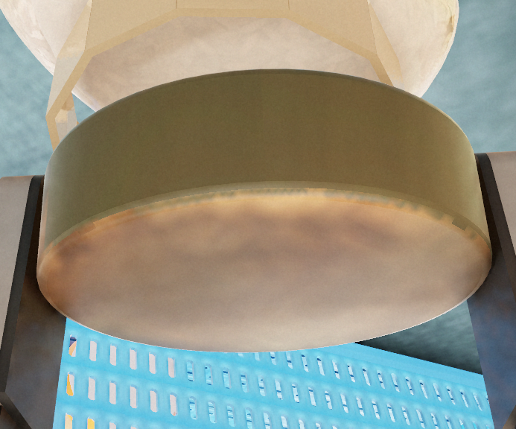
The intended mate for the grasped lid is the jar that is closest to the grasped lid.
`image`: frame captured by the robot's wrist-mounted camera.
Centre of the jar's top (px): (228, 151)
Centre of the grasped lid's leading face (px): (258, 189)
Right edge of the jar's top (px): (407, 147)
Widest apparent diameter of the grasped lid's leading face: 427 px
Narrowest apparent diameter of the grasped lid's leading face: 202 px
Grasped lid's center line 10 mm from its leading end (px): (261, 247)
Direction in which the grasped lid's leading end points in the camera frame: [-0.03, -0.90, 0.43]
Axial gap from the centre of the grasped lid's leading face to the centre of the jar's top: 8 mm
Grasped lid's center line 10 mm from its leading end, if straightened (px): (260, 240)
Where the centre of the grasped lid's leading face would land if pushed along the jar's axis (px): (257, 150)
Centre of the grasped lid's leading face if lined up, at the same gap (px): (228, 190)
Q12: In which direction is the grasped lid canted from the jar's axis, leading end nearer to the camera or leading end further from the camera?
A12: Nearer
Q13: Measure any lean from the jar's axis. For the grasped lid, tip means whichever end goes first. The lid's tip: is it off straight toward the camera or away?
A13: Toward, by 12°.
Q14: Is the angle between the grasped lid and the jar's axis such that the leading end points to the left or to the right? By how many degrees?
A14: Left, 1 degree
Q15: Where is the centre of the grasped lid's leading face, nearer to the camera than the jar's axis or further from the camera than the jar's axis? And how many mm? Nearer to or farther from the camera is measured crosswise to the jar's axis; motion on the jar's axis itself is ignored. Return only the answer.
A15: 0 mm
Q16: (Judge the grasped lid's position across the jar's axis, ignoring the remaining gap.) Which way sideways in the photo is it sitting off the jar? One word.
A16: right
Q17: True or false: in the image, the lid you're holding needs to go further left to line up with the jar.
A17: True
